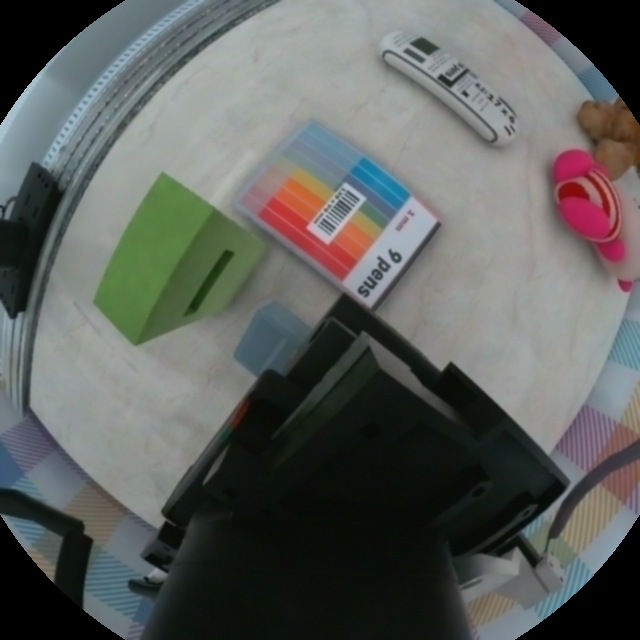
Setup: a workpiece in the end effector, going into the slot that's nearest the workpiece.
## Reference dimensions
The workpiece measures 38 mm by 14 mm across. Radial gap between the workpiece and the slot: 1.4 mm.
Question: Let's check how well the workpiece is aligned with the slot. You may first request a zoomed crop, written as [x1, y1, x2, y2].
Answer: [120, 200, 290, 370]
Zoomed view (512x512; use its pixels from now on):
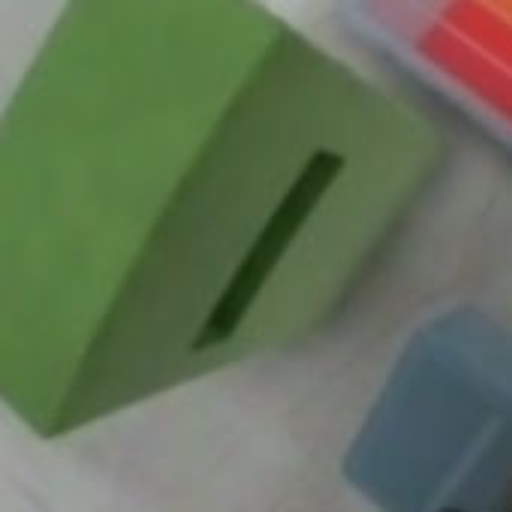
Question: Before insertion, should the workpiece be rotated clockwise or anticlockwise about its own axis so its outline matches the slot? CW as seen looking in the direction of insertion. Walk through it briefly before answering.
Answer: Across its leading end, its midline runs from x=354, y=451 to x=438, y=306
Matched to the slot, that would run from x=335, y=466 to x=455, y=298
So it's rolled about 23° anticlockwise
So: Clockwise
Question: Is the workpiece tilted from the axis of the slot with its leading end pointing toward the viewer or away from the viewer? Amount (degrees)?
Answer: 6° away
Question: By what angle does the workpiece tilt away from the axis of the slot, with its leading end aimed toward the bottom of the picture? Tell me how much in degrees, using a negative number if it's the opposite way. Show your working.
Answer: Leading end at x=392, y=385
20 mm back along its center line: x=485, y=460
If it were straight, that would be at x=487, y=456
The difference has a component of 4.1 px toward the bottom of the picture
At about 5.99 px/mm, that's 4.1 / 5.99 = 0.7 mm
Its back end leans asin(0.7 / 20) = 2° that way, so its leading end points toward the top of the picture
So: -2
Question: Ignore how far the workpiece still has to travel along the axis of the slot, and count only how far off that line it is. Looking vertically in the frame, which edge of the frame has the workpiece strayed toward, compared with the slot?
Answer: The bottom edge
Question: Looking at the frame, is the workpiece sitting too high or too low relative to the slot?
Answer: Too low
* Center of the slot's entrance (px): x=267, y=251
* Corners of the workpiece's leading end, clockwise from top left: x=415, y=322, x=458, y=292, x=374, y=433, x=333, y=470
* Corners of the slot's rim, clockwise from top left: x=317, y=148, x=348, y=157, x=228, y=339, x=187, y=353
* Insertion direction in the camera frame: [-0.79, -0.60, -0.12]
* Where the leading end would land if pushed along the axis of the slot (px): x=249, y=273
